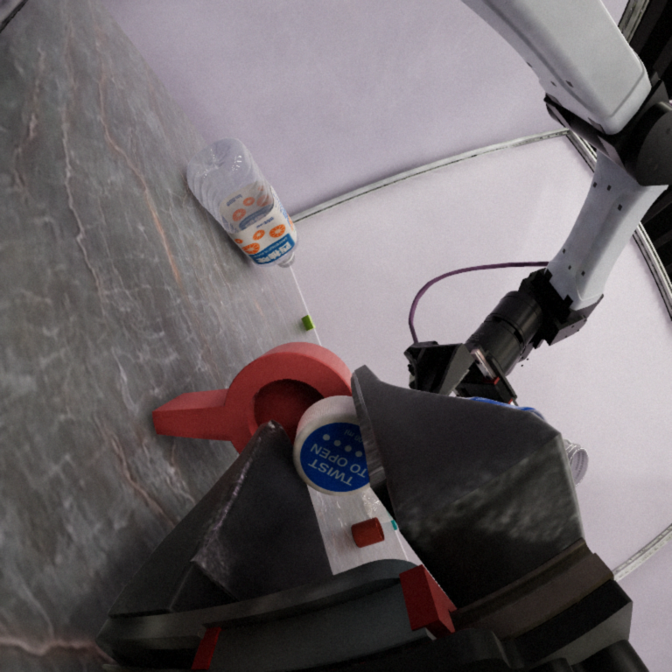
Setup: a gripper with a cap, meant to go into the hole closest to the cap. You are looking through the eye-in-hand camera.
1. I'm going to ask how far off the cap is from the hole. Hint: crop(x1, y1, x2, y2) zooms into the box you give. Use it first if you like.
crop(180, 300, 510, 630)
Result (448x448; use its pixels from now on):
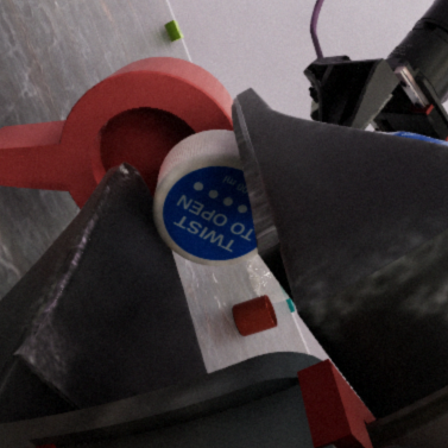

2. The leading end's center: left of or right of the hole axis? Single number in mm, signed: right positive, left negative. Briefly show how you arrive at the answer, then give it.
Leading end at (218, 185), hole at (148, 164)
Gap along the axis ≈ 6.0 mm
Pushed straight in, it lands at (219, 177)
Its miss has a component of 71.9 px right
Scale that way ≈ 3.76 px/mm
Offset = 71.9 / 3.76 = 19.1 mm
Answer: 19.1

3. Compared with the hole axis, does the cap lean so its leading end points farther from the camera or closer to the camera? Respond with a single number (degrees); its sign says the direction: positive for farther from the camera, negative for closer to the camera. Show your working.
Leading end at (218, 185)
10 mm back along its center line: (218, 204)
If it were straight, that would be at (217, 202)
The difference has a component of 2.1 px farther from the camera
At about 3.84 px/mm, that's 2.1 / 3.84 = 0.5 mm
Its tail end leans asin(0.5 / 10) = 3° that way, so its leading end points closer to the camera
Answer: -3

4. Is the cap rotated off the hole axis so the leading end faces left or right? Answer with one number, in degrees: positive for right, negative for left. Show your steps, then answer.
Leading end at (218, 185)
10 mm back along its center line: (218, 204)
If it were straight, that would be at (217, 202)
The difference has a component of 1.5 px right
At about 4.26 px/mm, that's 1.5 / 4.26 = 0.4 mm
Its tail end leans asin(0.4 / 10) = 2° that way, so its leading end points left
Answer: -2

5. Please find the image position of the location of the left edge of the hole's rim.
(91, 148)

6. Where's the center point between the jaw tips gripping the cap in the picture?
(211, 181)

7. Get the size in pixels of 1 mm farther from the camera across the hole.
3.4

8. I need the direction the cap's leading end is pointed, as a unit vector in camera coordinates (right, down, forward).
[0.02, -0.16, 0.99]

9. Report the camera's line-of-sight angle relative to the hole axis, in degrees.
22
